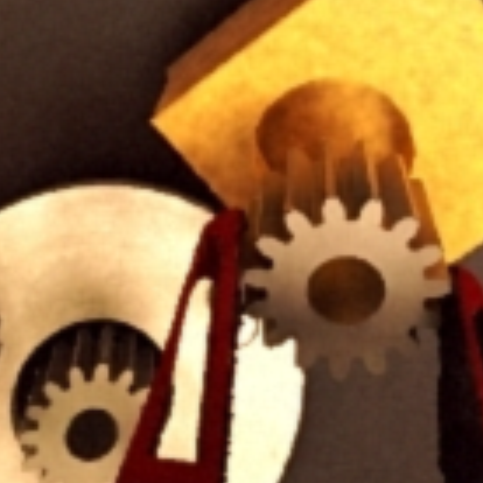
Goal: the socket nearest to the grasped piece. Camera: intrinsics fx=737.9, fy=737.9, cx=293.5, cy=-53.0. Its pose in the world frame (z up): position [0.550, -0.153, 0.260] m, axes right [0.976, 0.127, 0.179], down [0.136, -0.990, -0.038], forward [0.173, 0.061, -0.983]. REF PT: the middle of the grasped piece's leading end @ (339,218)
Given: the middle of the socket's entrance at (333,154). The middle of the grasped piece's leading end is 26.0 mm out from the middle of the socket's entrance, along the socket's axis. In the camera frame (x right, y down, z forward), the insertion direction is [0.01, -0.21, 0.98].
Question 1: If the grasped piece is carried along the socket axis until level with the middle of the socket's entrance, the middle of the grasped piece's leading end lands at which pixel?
(334,162)
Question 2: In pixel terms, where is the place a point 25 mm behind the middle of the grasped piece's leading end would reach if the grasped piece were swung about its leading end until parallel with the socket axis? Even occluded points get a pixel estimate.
(345,288)
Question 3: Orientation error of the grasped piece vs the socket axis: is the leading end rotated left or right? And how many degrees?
Left, 0.1°
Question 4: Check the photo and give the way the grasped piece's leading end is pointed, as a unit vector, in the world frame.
[0.15, 0.28, -0.95]
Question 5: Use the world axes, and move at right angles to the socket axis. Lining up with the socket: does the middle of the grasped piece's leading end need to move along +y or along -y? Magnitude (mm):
+y, 2.4 mm
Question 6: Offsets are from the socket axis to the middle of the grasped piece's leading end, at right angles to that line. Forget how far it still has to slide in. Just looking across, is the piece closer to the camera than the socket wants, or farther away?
farther away
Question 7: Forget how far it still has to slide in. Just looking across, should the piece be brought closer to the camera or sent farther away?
closer
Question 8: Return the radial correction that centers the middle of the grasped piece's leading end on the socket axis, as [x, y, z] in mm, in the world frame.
[-0.9, 2.4, 0.5]
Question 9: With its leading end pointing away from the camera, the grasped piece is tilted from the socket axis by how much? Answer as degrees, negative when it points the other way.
-0.7
